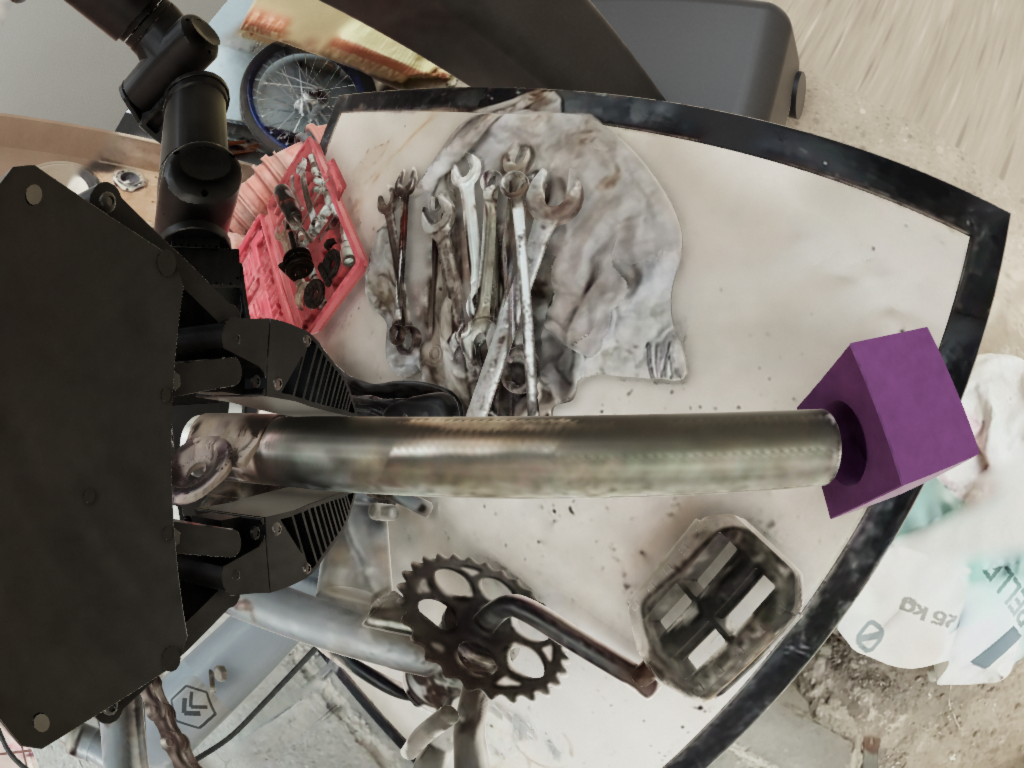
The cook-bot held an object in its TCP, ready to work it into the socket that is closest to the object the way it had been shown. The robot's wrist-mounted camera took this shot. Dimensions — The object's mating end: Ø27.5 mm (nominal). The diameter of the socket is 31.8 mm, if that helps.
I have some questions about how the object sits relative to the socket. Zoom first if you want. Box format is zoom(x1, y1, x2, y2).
zoom(470, 260, 870, 660)
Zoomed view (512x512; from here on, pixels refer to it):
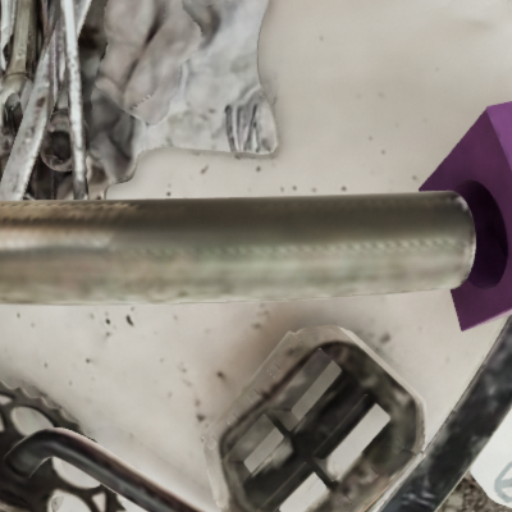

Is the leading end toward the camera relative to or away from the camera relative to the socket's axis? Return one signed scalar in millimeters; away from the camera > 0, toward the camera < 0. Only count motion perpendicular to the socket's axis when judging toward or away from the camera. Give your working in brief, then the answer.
Leading end at (451, 239), socket at (476, 235)
Gap along the axis ≈ 7.8 mm
Pushed straight in, it lands at (473, 233)
Its miss has a component of 2.7 px away from the camera
Scale that way ≈ 1.74 px/mm
Offset = 2.7 / 1.74 = 1.6 mm
Final answer: 1.6

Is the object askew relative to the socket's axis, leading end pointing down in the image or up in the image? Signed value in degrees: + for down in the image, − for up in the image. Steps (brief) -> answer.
Leading end at (451, 239)
50 mm back along its center line: (288, 248)
If it were straight, that would be at (291, 279)
The difference has a component of 30.8 px up in the image
At about 3.79 px/mm, that's 30.8 / 3.79 = 8.1 mm
Its tail end leans asin(8.1 / 50) = 9° that way, so its leading end points down in the image
Final answer: 9

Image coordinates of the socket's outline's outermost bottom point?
(487, 290)

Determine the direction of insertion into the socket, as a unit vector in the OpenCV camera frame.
[0.98, -0.18, -0.10]

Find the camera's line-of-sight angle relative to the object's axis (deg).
59
